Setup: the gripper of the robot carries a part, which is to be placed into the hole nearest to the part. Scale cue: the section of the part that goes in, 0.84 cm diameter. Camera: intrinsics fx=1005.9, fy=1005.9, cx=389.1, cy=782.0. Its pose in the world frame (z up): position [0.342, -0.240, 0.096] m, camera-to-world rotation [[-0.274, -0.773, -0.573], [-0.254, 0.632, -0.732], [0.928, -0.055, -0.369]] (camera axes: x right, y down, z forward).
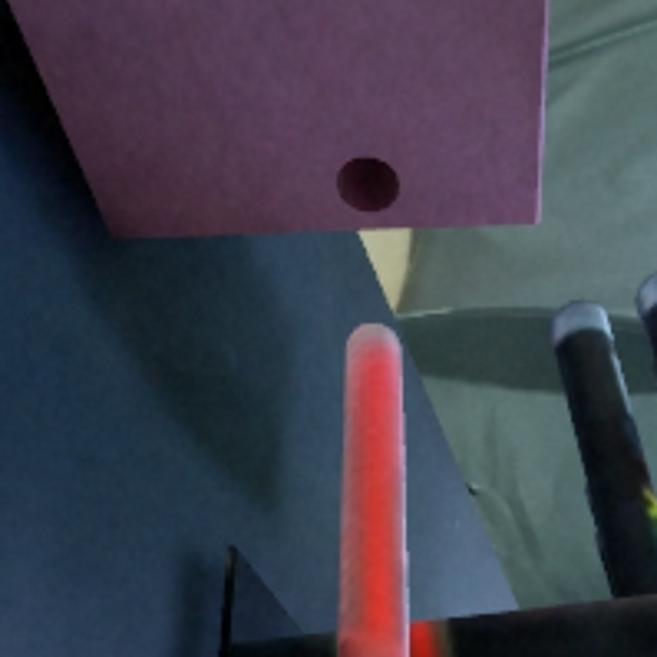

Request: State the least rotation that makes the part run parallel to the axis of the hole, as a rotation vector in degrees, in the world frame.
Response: [-3, -2, -1]
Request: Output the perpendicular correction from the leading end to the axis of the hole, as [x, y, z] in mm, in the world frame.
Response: [2.8, 1.8, -1.5]
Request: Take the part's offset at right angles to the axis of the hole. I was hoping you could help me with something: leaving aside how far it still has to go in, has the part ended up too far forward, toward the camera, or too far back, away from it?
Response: back
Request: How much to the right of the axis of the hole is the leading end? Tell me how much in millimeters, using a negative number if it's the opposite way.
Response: 2.9
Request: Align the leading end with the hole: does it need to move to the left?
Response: Yes
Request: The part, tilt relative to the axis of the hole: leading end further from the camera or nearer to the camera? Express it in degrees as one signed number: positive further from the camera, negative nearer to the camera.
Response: 1
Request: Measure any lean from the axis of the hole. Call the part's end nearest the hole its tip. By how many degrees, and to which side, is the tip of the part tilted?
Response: 4° to the left
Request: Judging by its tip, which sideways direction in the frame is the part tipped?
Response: Left
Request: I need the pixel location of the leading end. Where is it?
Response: (373, 337)
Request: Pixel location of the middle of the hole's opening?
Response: (367, 185)
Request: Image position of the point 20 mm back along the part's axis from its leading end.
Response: (373, 456)
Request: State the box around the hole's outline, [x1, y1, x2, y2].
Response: [336, 157, 399, 212]
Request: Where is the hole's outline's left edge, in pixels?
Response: (335, 181)
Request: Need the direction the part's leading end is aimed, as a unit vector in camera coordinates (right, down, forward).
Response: [0.00, -0.95, 0.32]
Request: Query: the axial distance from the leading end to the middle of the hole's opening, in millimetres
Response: 25.3
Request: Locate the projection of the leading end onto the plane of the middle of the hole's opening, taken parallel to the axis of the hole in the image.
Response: (385, 201)
